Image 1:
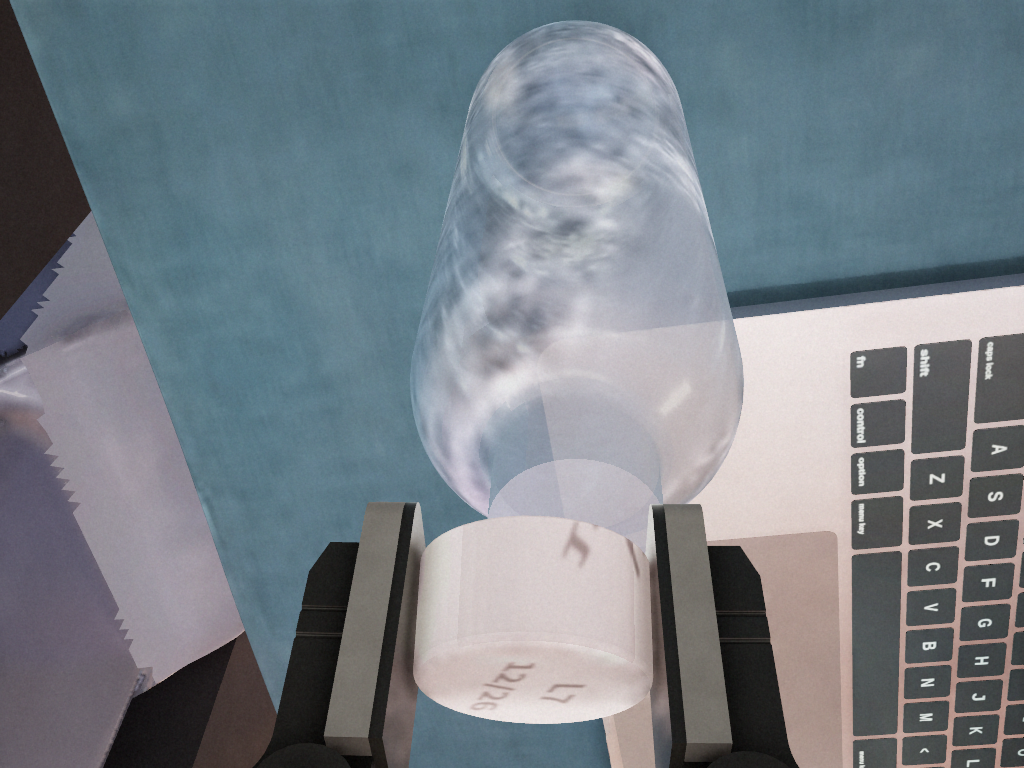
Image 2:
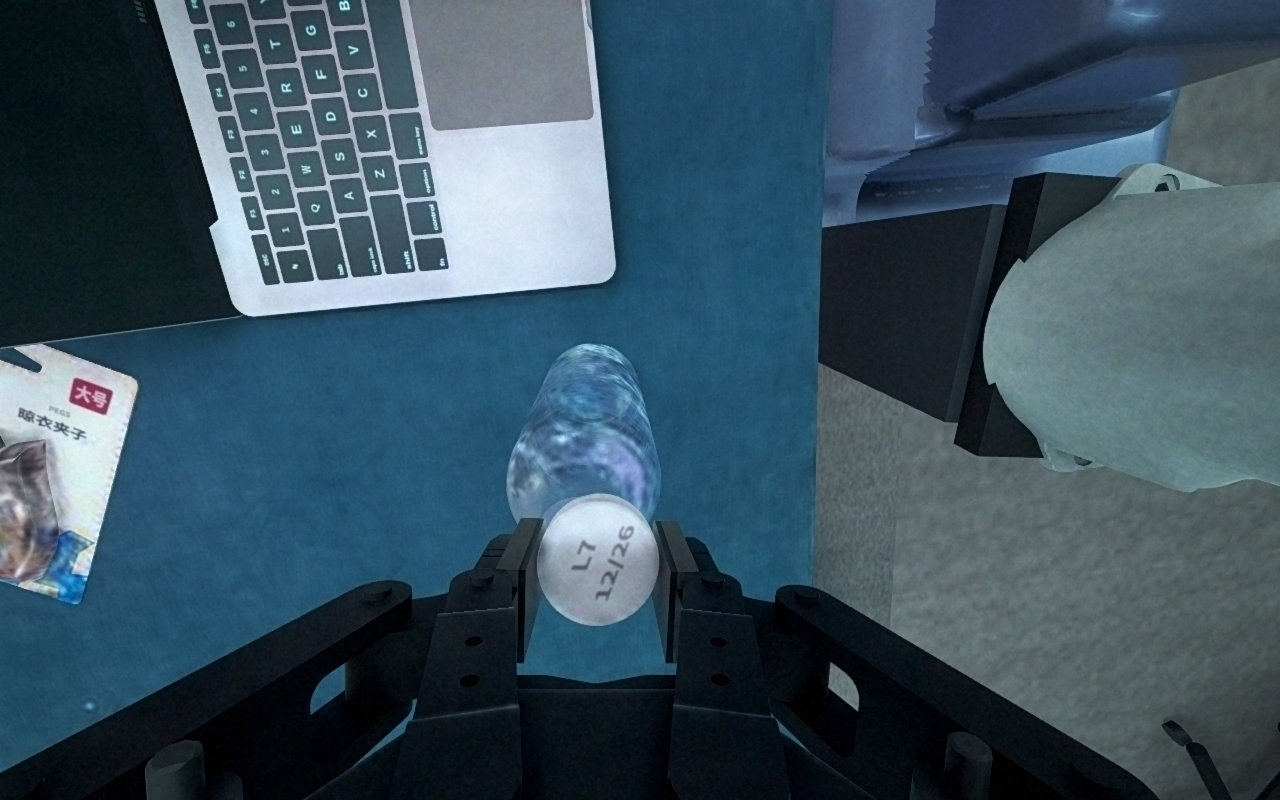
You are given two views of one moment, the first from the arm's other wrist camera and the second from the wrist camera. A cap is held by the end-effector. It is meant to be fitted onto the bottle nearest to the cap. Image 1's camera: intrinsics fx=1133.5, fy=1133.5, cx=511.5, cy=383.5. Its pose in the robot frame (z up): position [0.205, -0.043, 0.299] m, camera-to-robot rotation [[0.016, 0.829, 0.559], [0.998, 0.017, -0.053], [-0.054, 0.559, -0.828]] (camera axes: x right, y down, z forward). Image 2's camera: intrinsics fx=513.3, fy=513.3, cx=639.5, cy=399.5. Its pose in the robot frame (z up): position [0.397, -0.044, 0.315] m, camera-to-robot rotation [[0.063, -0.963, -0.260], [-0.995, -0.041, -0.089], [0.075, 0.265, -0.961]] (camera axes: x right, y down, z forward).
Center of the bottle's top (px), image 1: (575, 529)
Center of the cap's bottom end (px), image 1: (535, 568)
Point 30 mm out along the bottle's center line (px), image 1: (573, 690)
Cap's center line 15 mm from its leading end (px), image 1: (532, 671)
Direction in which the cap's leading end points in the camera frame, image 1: [0.04, -0.82, 0.57]
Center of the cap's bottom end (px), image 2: (598, 549)
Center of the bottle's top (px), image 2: (580, 535)
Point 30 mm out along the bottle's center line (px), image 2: (575, 598)
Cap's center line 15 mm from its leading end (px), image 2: (599, 559)
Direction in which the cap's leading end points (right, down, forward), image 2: [-0.09, 0.11, 0.99]
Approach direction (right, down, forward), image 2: [-0.08, -0.26, 0.96]
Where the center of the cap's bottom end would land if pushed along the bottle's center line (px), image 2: (598, 535)
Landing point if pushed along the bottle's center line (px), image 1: (537, 530)

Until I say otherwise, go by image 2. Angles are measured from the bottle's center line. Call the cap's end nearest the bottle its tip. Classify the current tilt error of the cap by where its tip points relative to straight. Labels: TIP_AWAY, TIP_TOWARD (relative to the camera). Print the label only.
TIP_AWAY

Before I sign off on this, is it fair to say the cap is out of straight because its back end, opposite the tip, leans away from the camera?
No

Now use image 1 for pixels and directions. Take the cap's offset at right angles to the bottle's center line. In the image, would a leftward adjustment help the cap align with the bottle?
No

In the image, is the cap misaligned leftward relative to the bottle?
Yes
